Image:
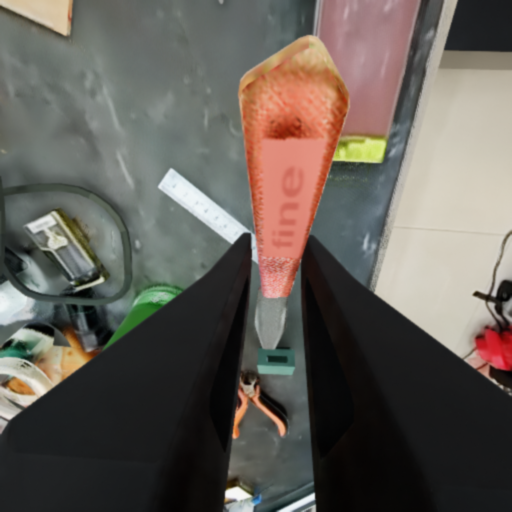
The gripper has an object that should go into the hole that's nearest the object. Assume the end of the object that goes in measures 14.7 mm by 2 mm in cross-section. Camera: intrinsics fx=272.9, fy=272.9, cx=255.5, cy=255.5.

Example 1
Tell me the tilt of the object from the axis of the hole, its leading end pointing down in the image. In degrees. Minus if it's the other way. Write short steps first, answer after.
Leading end at [268, 348]
50 mm back along its center line: [270, 324]
If it were straight, that would be at [268, 326]
The difference has a component of 1.5 px up in the image
At about 1.69 px/mm, that's 1.5 / 1.69 = 0.9 mm
Its rear end leans asin(0.9 / 50) = 1° that way, so its leading end points down in the image
Answer: 1
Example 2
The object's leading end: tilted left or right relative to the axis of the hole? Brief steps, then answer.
Leading end at [268, 348]
50 mm back along its center line: [270, 324]
If it were straight, that would be at [268, 326]
The difference has a component of 2.5 px right
At about 1.73 px/mm, that's 2.5 / 1.73 = 1.4 mm
Its rear end leans asin(1.4 / 50) = 2° that way, so its leading end points left
Answer: left
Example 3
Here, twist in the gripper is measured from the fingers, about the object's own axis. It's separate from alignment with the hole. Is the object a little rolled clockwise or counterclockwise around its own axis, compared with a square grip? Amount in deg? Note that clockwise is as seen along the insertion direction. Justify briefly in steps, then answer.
Across its leading end, its midline runs from [262, 347] to [275, 348]
Square in the fingers, that would run from [262, 347] to [275, 348]
So it's rolled about 0°
Answer: 0°
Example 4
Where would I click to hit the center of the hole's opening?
[277, 359]
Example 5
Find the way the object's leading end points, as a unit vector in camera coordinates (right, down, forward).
[0.01, 0.55, 0.83]
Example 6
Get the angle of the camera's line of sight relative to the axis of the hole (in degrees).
12°
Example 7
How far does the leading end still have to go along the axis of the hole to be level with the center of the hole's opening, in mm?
Hard to tell from nearly end-on: about 32 to 58 mm. A look from the side would help.
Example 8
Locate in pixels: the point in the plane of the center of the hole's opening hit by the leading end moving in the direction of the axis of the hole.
[268, 360]
